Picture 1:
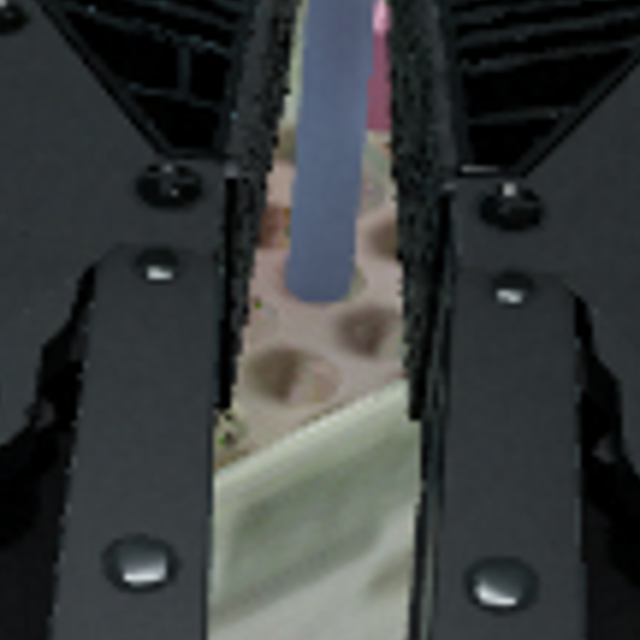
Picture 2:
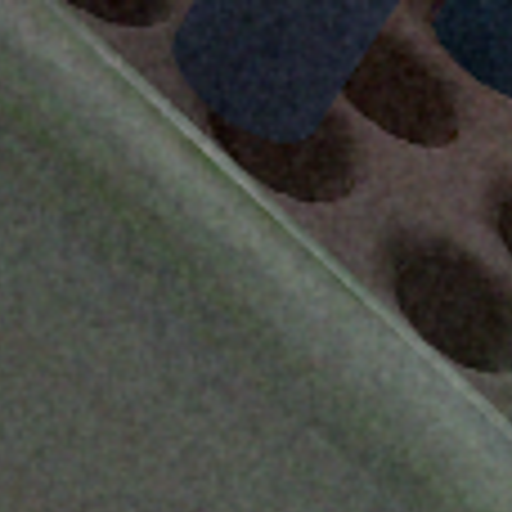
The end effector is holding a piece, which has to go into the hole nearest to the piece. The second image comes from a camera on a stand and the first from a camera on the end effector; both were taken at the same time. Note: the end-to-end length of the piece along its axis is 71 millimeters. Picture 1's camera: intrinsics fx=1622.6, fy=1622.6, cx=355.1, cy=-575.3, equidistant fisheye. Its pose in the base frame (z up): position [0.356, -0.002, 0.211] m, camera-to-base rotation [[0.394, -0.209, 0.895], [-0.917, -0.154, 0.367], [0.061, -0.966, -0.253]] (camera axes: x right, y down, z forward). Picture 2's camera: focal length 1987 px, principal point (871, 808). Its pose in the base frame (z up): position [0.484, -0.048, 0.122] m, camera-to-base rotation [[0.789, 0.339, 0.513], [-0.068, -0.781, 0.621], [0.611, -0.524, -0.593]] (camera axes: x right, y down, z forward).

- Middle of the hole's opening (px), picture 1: (332, 280)
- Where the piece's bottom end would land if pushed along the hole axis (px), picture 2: (231, 108)
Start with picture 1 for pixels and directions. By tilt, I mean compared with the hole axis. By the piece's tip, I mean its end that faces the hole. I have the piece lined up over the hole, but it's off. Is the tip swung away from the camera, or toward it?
Toward the camera.
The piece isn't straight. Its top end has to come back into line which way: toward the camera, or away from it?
toward
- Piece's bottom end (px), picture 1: (318, 282)
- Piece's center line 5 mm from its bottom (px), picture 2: (288, 15)
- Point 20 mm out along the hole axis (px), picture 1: (341, 169)
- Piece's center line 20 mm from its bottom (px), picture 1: (328, 167)
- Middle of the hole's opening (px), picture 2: (282, 144)
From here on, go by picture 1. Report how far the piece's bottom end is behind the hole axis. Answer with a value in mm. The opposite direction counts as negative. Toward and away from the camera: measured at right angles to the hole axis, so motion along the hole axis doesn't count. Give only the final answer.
-2.7
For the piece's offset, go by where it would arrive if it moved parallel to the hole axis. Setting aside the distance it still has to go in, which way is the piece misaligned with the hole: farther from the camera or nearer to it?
Nearer
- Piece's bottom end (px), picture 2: (246, 82)
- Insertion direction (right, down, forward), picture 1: [-0.06, 0.97, 0.25]
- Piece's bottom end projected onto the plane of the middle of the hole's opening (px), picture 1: (317, 292)
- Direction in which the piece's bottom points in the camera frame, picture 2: [-0.63, 0.52, 0.58]
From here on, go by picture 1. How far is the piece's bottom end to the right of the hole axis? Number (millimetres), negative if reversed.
-1.8
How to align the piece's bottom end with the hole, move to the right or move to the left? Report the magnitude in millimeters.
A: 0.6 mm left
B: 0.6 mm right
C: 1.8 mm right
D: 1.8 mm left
C
